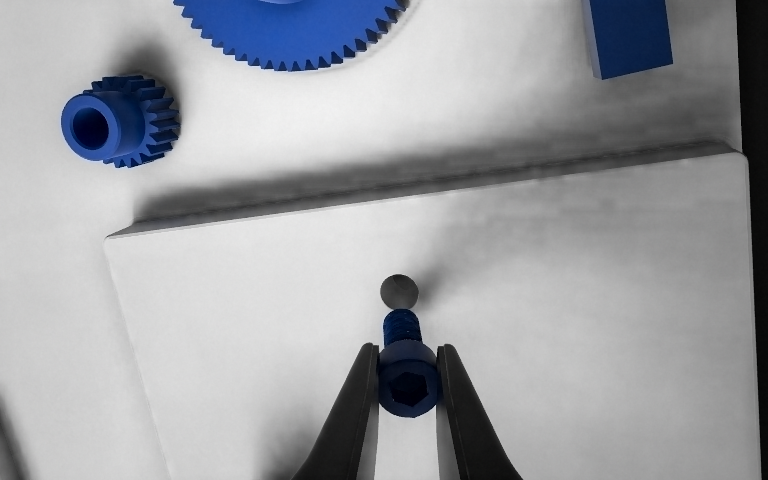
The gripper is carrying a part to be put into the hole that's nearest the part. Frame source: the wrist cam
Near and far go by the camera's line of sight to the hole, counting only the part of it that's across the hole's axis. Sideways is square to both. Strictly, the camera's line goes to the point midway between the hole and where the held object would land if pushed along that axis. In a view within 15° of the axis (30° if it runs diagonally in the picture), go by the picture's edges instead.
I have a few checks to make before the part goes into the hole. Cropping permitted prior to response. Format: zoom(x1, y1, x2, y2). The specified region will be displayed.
zoom(290, 260, 450, 420)
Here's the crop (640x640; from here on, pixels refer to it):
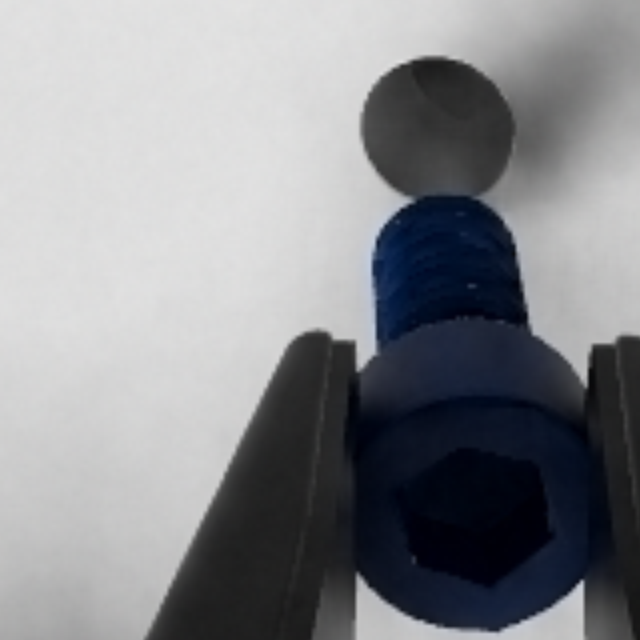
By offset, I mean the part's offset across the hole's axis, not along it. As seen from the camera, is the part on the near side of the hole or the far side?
far
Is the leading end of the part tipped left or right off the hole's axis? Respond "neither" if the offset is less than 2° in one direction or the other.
left
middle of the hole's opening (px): (437, 132)
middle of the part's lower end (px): (443, 255)
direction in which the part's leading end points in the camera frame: [-0.03, -0.31, 0.95]
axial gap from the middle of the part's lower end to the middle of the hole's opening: 6.1 mm
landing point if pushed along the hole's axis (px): (462, 215)
